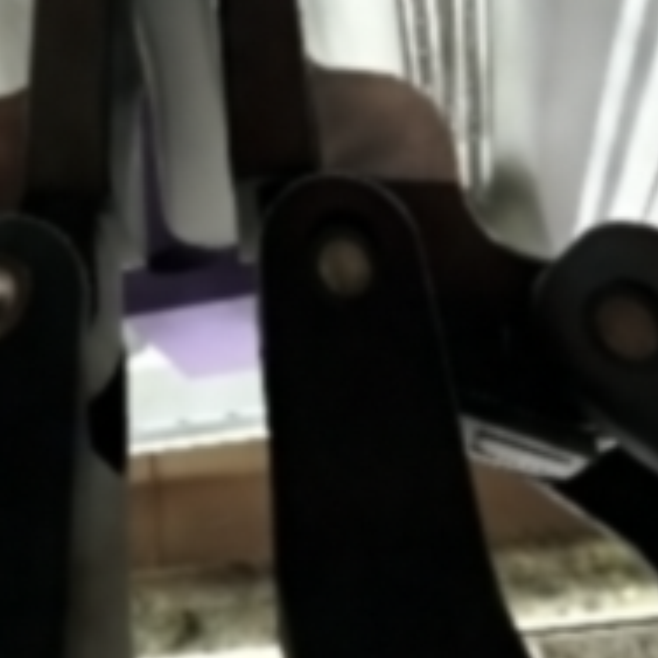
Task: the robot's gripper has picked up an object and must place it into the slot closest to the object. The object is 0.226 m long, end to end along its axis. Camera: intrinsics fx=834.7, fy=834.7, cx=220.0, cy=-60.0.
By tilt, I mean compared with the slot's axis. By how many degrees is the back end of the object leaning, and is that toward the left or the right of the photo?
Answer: 11°, toward the right.

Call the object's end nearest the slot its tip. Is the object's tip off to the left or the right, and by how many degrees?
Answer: The left, 11°

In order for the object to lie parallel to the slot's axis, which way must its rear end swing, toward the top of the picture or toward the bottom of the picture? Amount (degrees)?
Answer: 3° up
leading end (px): (219, 239)
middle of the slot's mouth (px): (188, 256)
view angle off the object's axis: 18°
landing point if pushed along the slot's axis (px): (229, 254)
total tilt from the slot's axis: 12°
